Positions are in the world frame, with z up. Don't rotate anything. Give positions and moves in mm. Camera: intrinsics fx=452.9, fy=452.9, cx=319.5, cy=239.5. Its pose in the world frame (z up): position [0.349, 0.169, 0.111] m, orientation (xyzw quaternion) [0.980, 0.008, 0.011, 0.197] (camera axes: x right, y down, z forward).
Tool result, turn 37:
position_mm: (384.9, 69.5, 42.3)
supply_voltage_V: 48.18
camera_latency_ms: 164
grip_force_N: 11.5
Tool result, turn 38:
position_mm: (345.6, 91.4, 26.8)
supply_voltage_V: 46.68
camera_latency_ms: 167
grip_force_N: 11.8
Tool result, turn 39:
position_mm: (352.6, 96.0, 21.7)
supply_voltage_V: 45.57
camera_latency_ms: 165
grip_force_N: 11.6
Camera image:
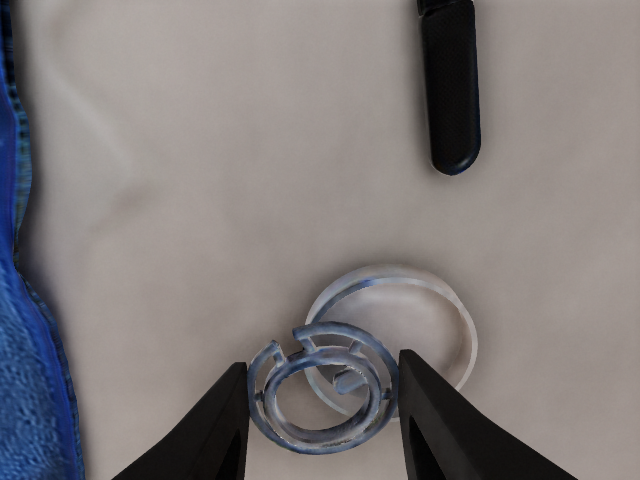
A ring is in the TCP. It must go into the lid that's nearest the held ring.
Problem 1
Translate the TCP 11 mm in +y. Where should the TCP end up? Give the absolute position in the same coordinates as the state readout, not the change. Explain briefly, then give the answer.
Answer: Now at (352.6, 96.0, 21.7)
Move by (0.0, 11.0, 0.0)
x: 352.6 + 0.0 = 352.6
y: 96.0 + 11.0 = 107.0
z: 21.7 + 0.0 = 21.7
Answer: (352.6, 107.0, 21.7)
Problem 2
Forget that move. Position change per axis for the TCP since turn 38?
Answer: (7.0, 4.6, -5.1)
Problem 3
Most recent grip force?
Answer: 11.6 N
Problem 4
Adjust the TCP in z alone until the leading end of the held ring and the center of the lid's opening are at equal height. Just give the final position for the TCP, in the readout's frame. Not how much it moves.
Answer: (352.6, 96.0, 10.3)
